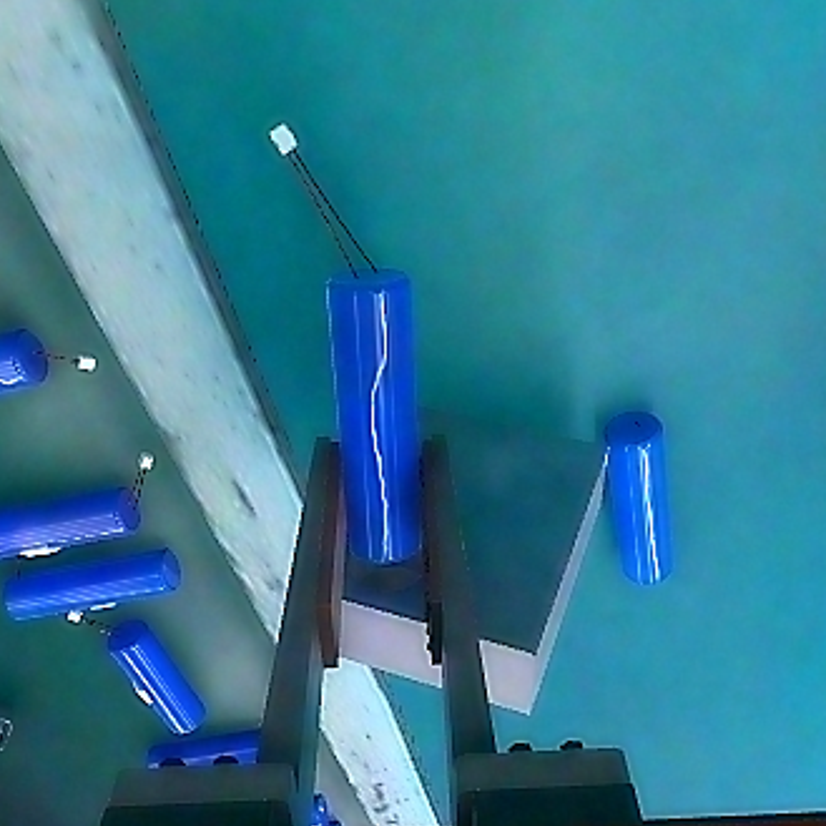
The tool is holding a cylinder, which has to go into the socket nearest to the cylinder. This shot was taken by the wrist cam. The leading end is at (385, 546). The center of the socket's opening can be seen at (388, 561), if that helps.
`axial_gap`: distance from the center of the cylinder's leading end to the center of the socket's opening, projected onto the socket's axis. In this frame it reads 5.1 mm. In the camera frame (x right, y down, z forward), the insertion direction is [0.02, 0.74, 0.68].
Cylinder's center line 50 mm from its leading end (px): (372, 353)
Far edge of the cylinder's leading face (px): (383, 529)
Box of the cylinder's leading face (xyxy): [349, 529, 422, 566]
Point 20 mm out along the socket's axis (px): (383, 504)
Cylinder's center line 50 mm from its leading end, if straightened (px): (369, 381)
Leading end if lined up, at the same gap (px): (387, 547)
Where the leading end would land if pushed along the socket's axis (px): (387, 560)

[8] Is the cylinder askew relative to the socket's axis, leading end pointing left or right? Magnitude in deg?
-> Left, 1°

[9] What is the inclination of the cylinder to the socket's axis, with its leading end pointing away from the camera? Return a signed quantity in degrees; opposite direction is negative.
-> -16
